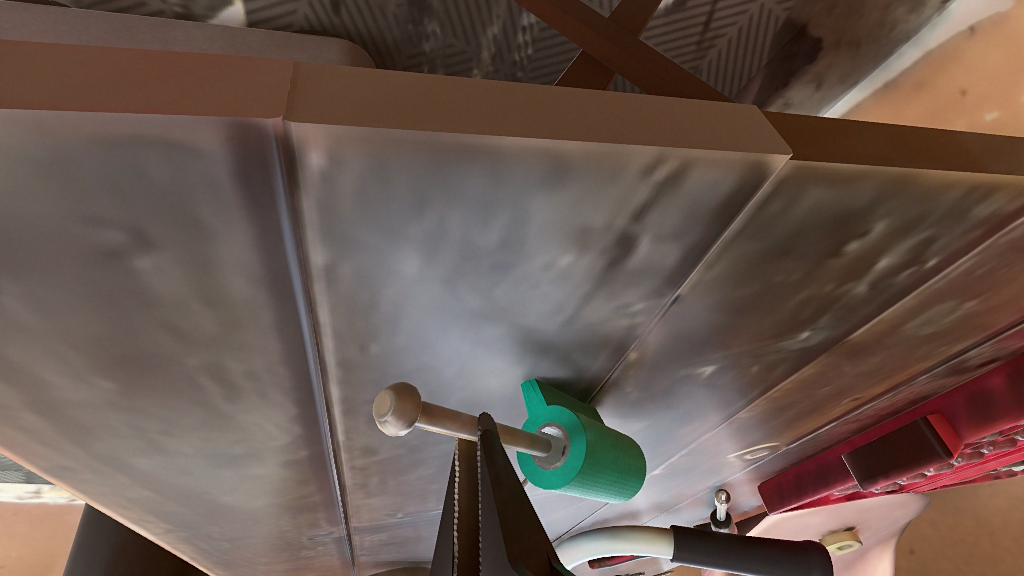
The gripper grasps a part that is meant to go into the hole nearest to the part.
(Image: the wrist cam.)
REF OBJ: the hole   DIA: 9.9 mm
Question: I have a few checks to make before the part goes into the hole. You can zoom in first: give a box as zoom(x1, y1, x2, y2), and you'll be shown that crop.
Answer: zoom(470, 410, 590, 530)
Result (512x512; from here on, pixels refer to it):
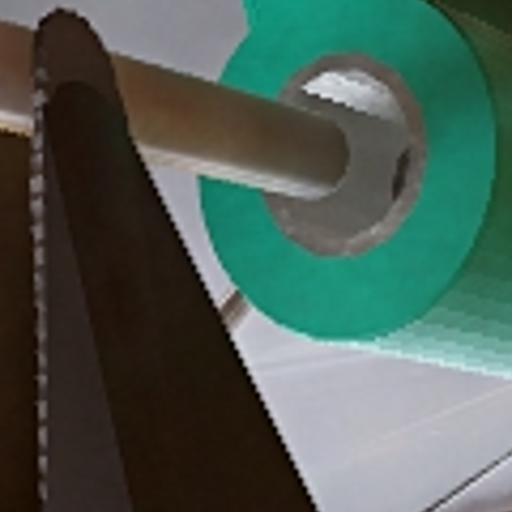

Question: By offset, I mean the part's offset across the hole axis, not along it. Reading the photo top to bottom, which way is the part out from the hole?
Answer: Toward the bottom

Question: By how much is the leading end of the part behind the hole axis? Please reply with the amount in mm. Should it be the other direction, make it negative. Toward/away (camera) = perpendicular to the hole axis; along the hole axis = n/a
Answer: 0

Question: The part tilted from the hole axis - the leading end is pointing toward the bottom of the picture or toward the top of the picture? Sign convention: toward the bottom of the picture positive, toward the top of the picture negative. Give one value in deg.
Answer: -1

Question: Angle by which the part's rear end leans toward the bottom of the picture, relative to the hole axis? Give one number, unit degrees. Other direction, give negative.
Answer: 1

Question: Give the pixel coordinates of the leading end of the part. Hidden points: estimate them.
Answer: (317, 156)

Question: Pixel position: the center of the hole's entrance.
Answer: (340, 153)

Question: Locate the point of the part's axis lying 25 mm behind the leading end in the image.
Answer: (65, 90)

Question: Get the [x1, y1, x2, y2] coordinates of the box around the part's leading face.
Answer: [282, 114, 353, 199]

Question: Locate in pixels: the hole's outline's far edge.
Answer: (274, 132)

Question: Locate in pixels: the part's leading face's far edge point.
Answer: (284, 145)

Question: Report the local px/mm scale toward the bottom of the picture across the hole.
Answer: 17.1

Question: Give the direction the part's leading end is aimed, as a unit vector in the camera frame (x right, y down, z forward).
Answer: [0.56, 0.37, 0.74]

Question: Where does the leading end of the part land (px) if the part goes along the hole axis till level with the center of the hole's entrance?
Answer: (337, 163)

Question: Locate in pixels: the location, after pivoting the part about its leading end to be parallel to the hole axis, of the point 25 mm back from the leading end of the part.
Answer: (63, 76)
